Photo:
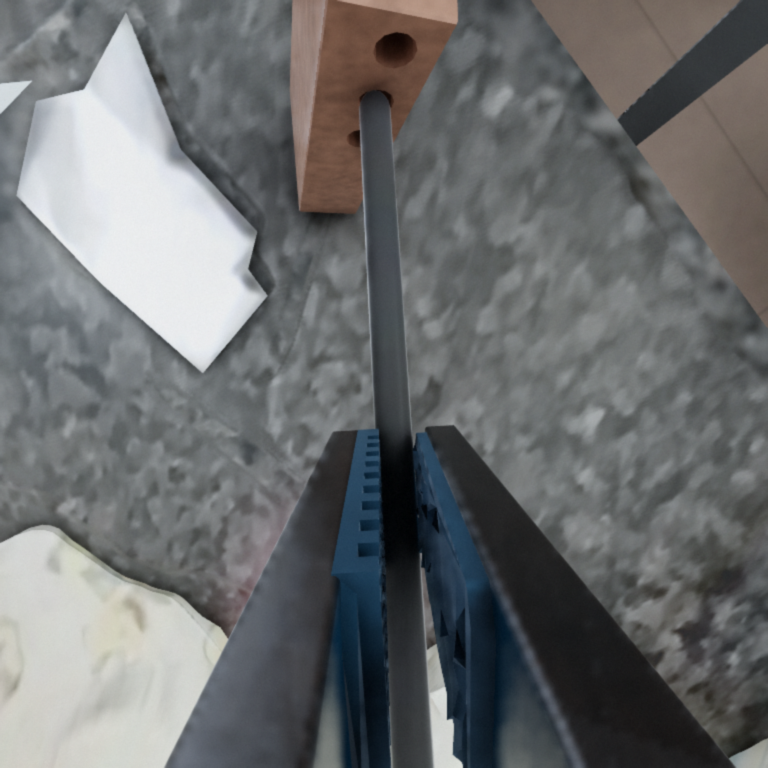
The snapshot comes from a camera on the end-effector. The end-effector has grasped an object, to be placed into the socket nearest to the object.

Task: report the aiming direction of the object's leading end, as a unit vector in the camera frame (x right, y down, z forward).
[-0.05, -0.98, 0.18]

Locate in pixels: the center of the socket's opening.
[375, 102]

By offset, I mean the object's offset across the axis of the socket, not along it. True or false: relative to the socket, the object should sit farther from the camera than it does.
True

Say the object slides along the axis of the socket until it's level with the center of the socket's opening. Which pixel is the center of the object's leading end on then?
[373, 94]

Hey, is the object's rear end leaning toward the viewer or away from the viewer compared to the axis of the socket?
toward

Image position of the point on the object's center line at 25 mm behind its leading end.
[379, 194]

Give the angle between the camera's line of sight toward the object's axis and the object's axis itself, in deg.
41.8

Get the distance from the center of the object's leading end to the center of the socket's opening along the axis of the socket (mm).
1.6

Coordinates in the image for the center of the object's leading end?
[374, 101]

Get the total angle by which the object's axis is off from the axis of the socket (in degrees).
16.2
